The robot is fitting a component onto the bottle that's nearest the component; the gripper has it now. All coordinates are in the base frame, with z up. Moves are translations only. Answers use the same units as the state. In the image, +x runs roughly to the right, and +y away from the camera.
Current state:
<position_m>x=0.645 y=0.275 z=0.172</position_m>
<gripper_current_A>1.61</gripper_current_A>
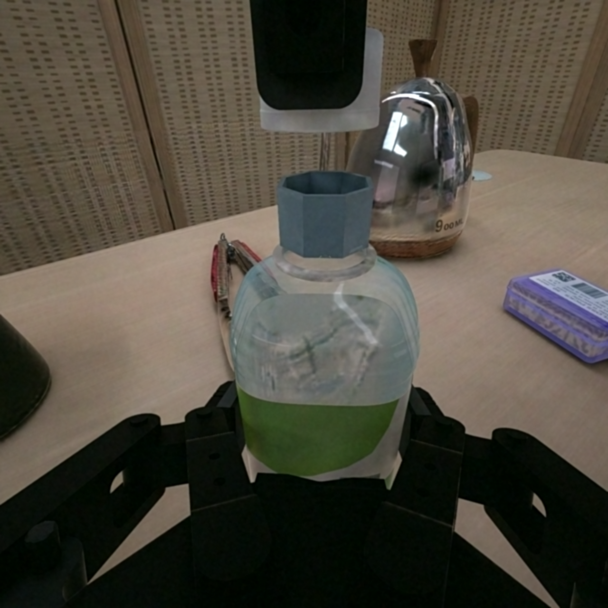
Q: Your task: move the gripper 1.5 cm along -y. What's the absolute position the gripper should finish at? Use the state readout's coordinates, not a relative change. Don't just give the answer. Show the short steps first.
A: Now at x=0.645 y=0.275 z=0.172
Move by x=0.000 y=-0.015 z=0.000
x: 0.645 + 0.000 = 0.645
y: 0.275 - 0.015 = 0.260
z: 0.172 + 0.000 = 0.172
So: x=0.645 y=0.260 z=0.172
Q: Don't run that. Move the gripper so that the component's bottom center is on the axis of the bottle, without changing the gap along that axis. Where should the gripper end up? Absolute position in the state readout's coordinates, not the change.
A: x=0.645 y=0.266 z=0.172
